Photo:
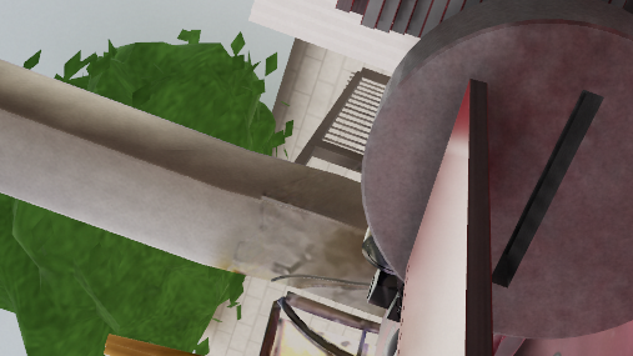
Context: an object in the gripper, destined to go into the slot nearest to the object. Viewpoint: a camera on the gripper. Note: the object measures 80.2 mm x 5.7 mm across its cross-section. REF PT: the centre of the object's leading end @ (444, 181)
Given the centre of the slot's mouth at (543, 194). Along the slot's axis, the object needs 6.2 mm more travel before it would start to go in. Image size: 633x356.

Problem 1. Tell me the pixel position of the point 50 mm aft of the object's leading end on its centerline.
(437, 288)
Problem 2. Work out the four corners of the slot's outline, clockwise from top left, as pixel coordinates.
(583, 89), (604, 97), (507, 288), (488, 281)
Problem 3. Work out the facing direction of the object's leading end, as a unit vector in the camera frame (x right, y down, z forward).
[0.04, -0.49, 0.87]
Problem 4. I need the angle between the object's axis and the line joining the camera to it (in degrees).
36°
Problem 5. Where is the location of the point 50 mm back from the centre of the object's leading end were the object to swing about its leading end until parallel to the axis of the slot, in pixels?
(432, 273)
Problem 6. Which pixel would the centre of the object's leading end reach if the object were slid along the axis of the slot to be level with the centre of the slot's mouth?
(445, 172)
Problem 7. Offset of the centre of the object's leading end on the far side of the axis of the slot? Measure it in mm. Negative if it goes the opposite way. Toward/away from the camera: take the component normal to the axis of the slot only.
-8.2
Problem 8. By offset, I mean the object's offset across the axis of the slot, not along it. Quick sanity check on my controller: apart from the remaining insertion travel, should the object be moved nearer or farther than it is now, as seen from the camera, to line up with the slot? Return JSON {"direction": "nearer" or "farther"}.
{"direction": "farther"}
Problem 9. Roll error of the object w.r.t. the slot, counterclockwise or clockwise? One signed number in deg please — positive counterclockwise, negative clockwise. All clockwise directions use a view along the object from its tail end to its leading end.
5
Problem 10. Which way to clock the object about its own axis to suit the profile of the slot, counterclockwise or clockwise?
Clockwise
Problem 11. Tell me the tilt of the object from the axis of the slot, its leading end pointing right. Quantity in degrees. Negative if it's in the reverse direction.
-1
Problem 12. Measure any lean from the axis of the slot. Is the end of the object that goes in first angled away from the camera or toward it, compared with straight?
toward
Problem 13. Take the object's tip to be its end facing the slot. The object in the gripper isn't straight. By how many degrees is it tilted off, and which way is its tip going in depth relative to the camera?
6°, tip toward the camera
